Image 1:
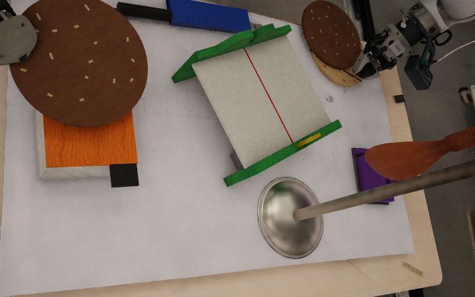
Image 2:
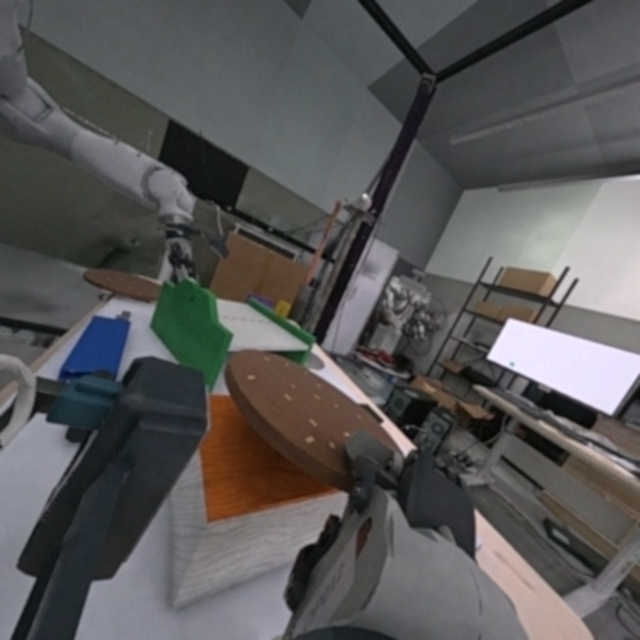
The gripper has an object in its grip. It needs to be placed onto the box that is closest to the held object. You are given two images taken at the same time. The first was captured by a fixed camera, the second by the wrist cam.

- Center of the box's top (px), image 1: [87, 90]
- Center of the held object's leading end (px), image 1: [82, 61]
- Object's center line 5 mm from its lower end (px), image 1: [83, 60]
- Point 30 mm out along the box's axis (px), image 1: [93, 81]
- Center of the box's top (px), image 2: [312, 434]
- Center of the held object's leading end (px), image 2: [315, 411]
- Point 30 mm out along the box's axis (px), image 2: [325, 408]
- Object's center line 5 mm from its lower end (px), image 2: [318, 406]
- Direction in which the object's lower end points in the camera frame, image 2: [-0.53, 0.85, 0.02]
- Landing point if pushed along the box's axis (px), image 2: [299, 446]
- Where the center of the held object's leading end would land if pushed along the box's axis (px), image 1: [76, 74]

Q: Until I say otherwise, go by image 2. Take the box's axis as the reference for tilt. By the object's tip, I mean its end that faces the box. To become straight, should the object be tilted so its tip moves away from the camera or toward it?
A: It should be tilted so its tip moves away from the camera.

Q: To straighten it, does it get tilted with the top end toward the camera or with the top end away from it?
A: Top toward

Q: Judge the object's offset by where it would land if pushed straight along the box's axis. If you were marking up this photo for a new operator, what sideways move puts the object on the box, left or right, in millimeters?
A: Right, 6.8 mm

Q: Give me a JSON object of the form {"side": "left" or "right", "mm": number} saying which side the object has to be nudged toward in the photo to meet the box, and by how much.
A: {"side": "right", "mm": 6.8}

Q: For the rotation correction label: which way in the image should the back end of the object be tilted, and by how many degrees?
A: Left, 7°

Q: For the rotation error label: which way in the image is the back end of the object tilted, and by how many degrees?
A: Right, 7°

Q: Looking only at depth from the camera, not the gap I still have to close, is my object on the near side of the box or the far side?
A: It's on the near side.

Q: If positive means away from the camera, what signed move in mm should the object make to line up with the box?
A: +25.4 mm

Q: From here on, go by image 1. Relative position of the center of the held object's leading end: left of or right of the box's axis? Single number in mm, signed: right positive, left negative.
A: -22.3

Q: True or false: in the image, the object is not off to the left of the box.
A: False
